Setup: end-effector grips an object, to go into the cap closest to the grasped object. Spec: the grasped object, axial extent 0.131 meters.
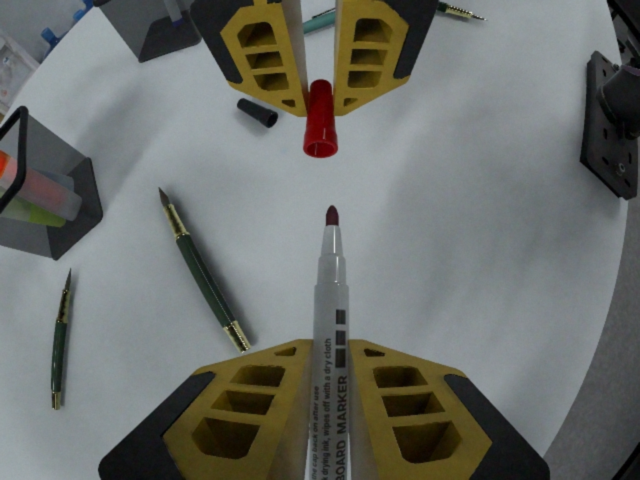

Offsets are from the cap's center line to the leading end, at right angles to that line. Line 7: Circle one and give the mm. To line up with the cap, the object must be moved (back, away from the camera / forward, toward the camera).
Back, away from the camera, 2 mm

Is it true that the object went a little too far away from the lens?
No

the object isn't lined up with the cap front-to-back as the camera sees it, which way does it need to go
back, away from the camera

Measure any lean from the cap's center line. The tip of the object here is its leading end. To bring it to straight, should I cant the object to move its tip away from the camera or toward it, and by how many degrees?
Tip toward the camera, 6°

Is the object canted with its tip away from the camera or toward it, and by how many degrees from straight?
Tip away from the camera, 6°

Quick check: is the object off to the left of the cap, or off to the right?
It's off to the right.
